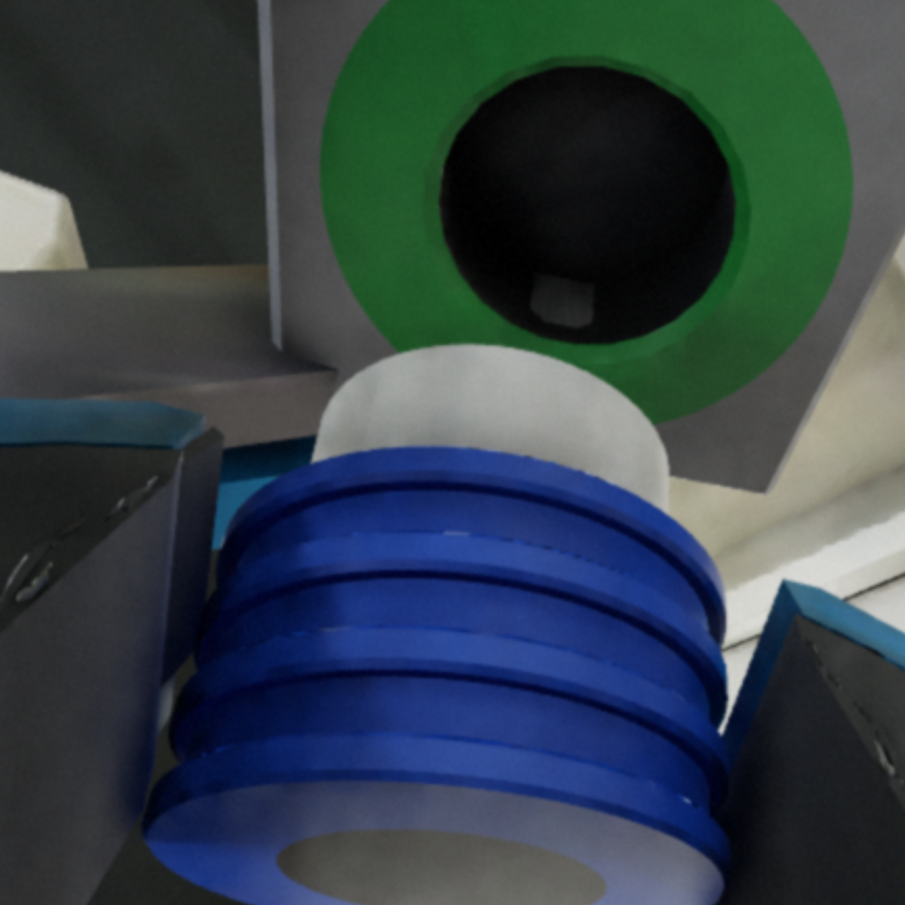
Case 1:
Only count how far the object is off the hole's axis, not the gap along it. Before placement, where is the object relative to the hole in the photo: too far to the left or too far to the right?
It's too far to the left.

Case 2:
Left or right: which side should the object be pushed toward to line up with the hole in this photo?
right

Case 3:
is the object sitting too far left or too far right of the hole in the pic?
too far left

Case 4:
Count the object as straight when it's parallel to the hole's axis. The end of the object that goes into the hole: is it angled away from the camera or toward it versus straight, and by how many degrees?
Toward the camera, 8°

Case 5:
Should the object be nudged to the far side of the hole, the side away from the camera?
No

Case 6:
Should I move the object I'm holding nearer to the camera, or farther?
I should move it nearer.
